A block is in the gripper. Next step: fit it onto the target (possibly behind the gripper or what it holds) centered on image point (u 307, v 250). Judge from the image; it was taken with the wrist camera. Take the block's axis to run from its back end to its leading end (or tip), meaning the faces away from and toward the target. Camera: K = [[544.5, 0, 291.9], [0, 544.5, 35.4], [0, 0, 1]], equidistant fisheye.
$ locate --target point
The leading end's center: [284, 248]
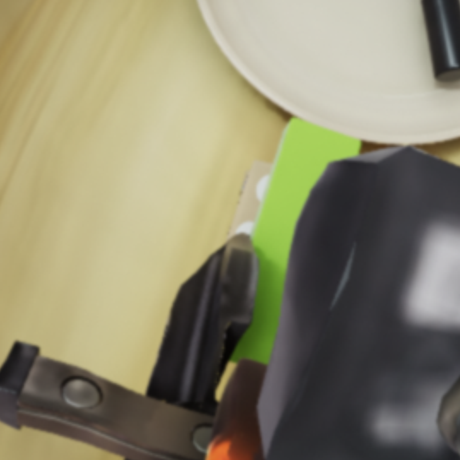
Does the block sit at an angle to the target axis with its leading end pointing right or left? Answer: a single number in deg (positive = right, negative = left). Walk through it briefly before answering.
Leading end at [284, 248]
10 mm back along its center line: [291, 245]
If it were straight, that would be at [285, 248]
The difference has a component of 5.7 px right
At about 3.57 px/mm, that's 5.7 / 3.57 = 1.6 mm
Its back end leans asin(1.6 / 10) = 9° that way, so its leading end points left
=> -9
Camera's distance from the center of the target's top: 18.7 cm
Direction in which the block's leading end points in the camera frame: [-0.20, 0.44, 0.88]
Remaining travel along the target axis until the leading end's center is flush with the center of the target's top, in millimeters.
Hard to tell when looking along the axis: probably 3 to 23 mm. A look from the side would help.
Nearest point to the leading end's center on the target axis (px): [311, 251]
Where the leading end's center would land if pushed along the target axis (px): [283, 248]
